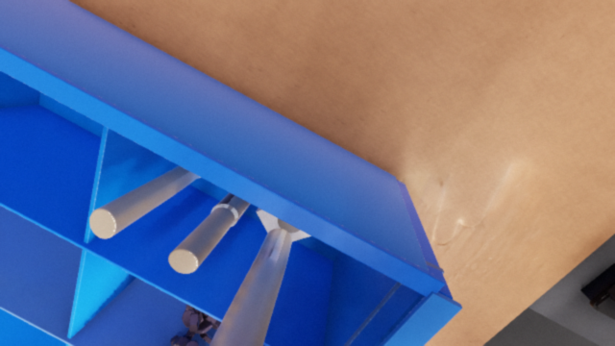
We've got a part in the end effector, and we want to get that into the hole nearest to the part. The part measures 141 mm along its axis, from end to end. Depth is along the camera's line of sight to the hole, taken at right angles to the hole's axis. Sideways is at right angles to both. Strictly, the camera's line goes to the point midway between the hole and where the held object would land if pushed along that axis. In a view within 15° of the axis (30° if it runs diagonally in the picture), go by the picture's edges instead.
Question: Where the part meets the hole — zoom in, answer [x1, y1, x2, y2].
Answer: [200, 170, 370, 340]
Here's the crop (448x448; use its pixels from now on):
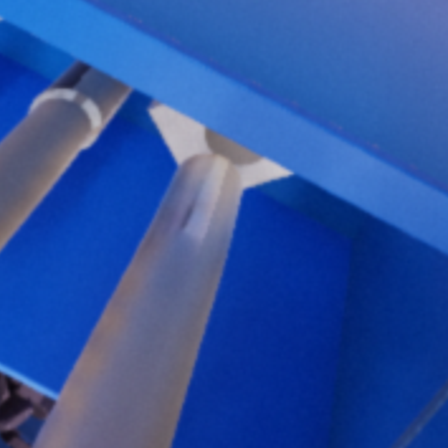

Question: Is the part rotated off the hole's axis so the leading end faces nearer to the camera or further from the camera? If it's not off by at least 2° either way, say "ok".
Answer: further

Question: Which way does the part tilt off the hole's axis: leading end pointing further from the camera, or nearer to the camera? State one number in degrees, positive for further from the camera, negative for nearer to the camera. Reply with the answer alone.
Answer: 11

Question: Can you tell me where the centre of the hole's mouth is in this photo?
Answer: (237, 138)

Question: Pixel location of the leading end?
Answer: (209, 181)

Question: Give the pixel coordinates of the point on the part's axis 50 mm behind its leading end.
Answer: (169, 282)

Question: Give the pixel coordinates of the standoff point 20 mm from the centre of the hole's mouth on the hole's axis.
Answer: (221, 174)

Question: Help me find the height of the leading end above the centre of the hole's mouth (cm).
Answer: 2.40 cm

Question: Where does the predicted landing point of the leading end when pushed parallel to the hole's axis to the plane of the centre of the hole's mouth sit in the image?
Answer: (229, 136)

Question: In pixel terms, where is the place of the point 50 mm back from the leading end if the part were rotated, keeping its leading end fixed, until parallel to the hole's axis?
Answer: (147, 315)
